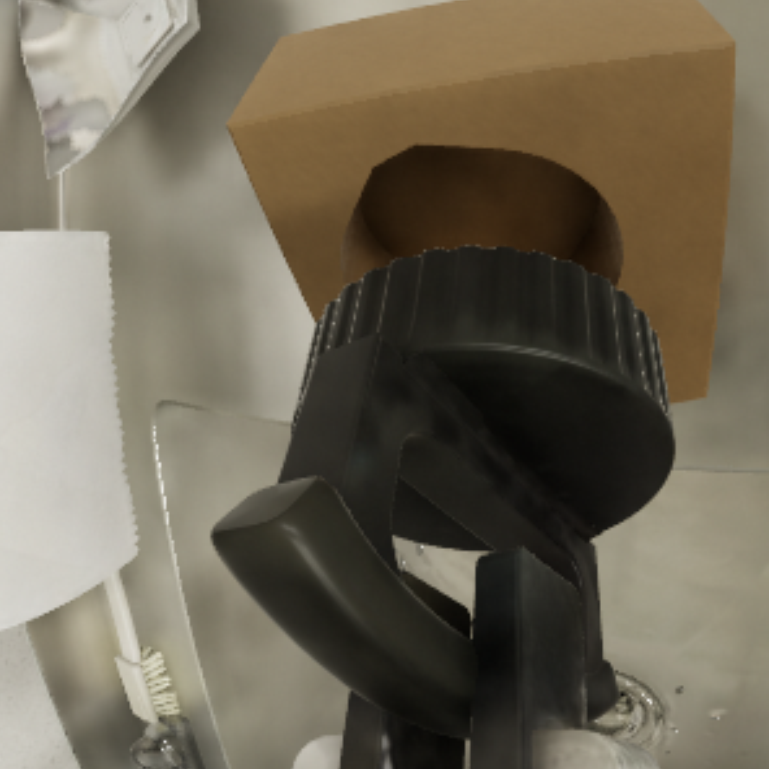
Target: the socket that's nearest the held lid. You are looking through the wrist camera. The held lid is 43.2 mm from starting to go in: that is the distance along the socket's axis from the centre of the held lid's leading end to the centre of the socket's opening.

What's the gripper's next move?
Tilt the held lid's tail end 4 degrees right, pivoting on its leading end. Shift the held lid 9.5 mm away from the camera. Then slide it straight in.
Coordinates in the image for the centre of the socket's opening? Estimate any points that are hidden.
(483, 270)
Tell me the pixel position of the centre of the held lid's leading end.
(485, 380)
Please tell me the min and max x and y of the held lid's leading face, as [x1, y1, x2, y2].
[312, 243, 661, 471]
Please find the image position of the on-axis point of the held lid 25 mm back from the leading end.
(479, 491)
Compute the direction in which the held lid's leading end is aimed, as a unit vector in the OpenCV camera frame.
[0.04, -0.64, 0.77]
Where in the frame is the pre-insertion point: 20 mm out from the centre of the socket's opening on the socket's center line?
(485, 328)
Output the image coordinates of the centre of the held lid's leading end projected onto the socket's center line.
(489, 409)
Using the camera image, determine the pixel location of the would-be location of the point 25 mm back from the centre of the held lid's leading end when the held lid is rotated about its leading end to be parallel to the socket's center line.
(489, 492)
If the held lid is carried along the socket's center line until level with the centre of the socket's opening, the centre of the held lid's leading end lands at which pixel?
(480, 241)
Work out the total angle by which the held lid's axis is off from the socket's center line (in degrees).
4
